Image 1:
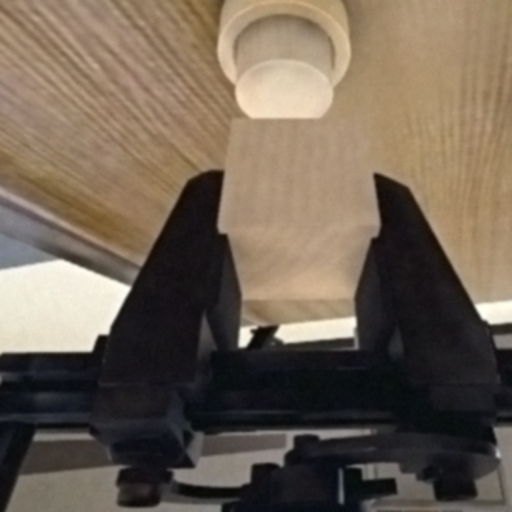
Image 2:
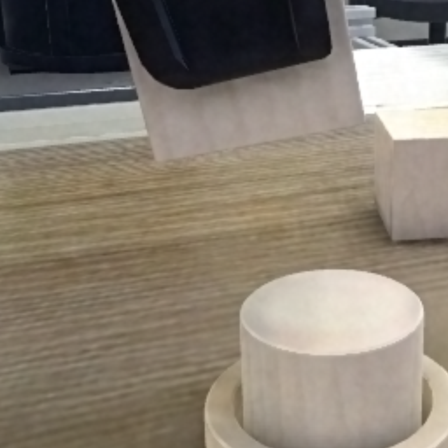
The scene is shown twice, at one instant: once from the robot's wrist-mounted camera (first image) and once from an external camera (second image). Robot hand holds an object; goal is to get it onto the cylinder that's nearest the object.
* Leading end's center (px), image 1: [299, 164]
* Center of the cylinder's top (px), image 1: [284, 98]
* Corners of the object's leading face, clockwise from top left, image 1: [231, 117], [365, 117], [352, 201], [245, 202]
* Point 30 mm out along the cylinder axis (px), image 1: [284, 184]
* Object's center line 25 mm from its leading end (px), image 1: [299, 249]
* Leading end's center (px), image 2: [266, 116]
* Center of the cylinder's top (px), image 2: [332, 305]
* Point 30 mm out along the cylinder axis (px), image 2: [331, 124]
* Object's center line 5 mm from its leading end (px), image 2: [259, 84]
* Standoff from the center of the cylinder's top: 30.3 mm
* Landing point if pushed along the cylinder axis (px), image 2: [271, 296]
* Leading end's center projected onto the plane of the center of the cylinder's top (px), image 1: [297, 73]

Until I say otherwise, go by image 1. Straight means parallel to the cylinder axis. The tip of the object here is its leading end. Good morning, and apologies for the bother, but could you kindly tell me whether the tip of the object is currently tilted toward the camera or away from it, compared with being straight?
Away

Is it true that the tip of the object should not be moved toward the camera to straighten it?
No

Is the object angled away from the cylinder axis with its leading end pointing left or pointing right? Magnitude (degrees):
Right, 0.7 degrees

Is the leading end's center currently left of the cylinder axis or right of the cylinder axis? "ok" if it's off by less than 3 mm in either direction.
Right

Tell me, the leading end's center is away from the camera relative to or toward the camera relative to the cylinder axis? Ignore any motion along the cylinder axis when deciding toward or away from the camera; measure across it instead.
Toward
